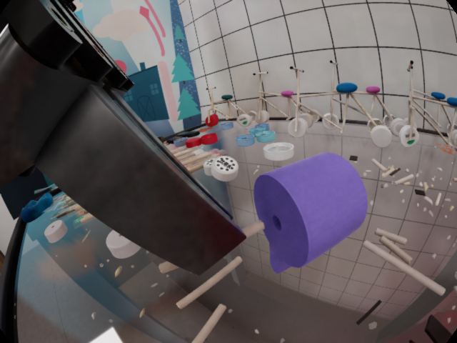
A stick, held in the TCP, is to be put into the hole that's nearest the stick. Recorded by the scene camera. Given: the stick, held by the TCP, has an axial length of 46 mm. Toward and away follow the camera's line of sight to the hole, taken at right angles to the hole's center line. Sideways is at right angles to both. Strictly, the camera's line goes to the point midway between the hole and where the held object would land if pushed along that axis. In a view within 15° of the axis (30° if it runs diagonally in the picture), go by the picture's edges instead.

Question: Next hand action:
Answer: Swing the stick's rear end 4 degrees toward the top of the picture and 4 degrees to the near side, pivoting on its leading end. Move the stick 1.9 mm toward the bottom of the picture and 1.9 mm to the near side. Then push it straight in.

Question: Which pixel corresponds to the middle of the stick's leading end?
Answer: [263, 224]

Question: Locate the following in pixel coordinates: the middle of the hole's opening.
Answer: [276, 222]

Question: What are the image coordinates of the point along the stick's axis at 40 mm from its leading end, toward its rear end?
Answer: [173, 264]

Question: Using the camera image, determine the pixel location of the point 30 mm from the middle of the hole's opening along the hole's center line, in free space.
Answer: [207, 250]

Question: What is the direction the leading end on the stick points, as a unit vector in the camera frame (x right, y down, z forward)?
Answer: [0.90, -0.38, 0.21]

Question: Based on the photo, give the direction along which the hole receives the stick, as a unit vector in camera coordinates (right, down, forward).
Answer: [0.92, -0.29, 0.25]

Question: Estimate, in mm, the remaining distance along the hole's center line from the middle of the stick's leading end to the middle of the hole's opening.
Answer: 5.1 mm

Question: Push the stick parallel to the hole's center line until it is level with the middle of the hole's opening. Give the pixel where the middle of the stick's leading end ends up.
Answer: [273, 219]

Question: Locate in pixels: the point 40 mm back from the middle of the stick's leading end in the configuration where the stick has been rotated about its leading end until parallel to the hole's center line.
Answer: [169, 258]

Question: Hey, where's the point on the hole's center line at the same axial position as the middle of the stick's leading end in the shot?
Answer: [266, 227]
